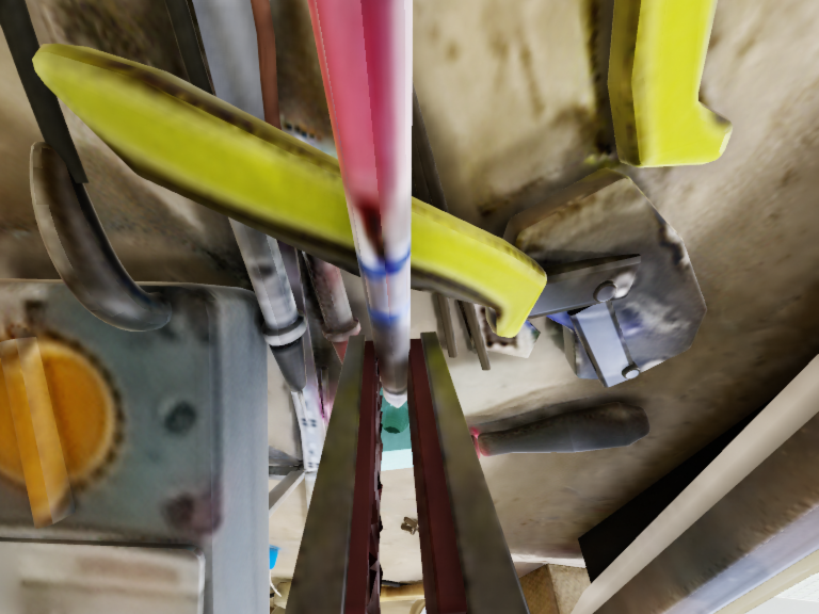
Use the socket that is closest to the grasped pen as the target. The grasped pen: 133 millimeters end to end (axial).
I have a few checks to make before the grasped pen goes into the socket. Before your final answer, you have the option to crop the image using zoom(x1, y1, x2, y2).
zoom(350, 340, 460, 450)
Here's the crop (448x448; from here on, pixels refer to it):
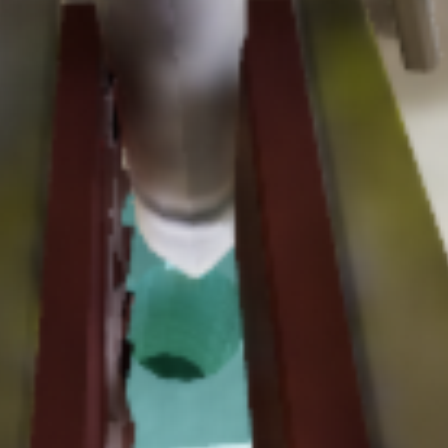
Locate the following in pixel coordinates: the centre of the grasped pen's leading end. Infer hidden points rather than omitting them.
[195, 265]
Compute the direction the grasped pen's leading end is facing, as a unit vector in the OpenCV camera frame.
[0.00, 0.60, 0.80]
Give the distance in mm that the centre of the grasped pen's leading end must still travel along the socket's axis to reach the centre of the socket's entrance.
Hard to tell when looking along the axis: about 0 to 9 mm. A side view would settle it.
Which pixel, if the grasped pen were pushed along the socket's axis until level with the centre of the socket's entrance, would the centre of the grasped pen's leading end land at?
[190, 287]
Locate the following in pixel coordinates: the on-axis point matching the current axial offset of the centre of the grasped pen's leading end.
[188, 298]
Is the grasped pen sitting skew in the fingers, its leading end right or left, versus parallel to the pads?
right
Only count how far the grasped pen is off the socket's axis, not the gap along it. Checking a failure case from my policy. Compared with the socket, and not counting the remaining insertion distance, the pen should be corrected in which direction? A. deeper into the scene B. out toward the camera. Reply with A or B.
B
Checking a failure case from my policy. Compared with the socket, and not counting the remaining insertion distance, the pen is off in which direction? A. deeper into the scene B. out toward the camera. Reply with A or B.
A
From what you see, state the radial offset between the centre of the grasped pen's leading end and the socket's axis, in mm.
2.5 mm
